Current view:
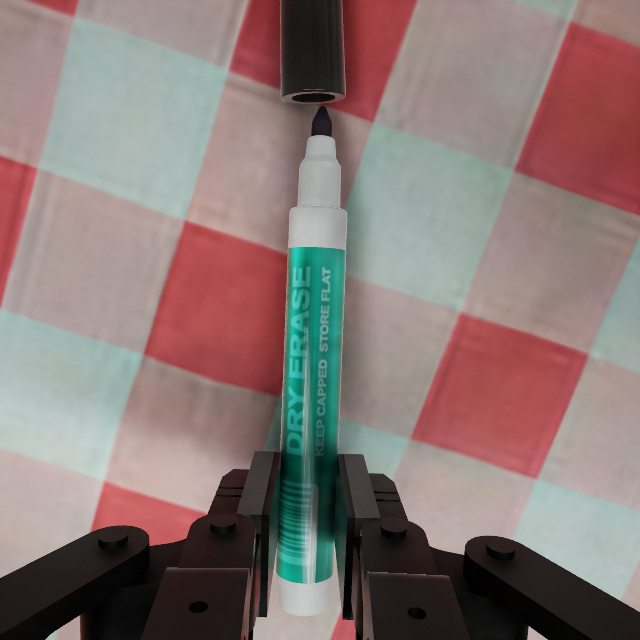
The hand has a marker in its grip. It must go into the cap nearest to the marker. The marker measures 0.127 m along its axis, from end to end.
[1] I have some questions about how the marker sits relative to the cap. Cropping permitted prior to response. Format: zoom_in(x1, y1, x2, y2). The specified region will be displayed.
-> zoom_in(240, 80, 410, 250)
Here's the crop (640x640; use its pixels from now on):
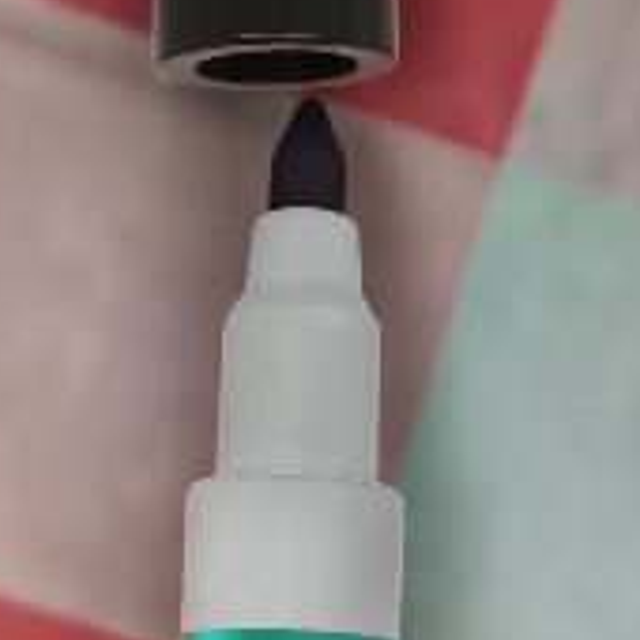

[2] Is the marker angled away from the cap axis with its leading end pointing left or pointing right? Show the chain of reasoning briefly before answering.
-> Leading end at (311, 100)
30 mm back along its center line: (293, 547)
If it were straight, that would be at (320, 552)
The difference has a component of 26.5 px left
At about 14.58 px/mm, that's 26.5 / 14.58 = 1.8 mm
Its back end leans asin(1.8 / 30) = 3° that way, so its leading end points right
=> right

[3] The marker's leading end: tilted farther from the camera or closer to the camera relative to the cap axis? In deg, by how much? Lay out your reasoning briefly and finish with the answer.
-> If it were straight, the marker would be seen about 80° from end-on
It's seen about 71° from end-on
Its back end leans 80 - 71 = 9° closer to the camera, so its leading end points farther from the camera
=> farther, 9°

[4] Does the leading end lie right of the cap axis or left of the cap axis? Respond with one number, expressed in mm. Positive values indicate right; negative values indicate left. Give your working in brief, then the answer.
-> Leading end at (311, 100), cap at (276, 67)
Gap along the axis ≈ 2.2 mm
Pushed straight in, it lands at (310, 66)
Its miss has a component of 33.8 px right
Scale that way ≈ 14.91 px/mm
Offset = 33.8 / 14.91 = 2.3 mm
=> 2.3
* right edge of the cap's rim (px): (358, 65)
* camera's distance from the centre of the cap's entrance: 15.8 cm
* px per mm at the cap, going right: 14.9
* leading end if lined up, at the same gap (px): (277, 101)
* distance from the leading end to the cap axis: 2.3 mm
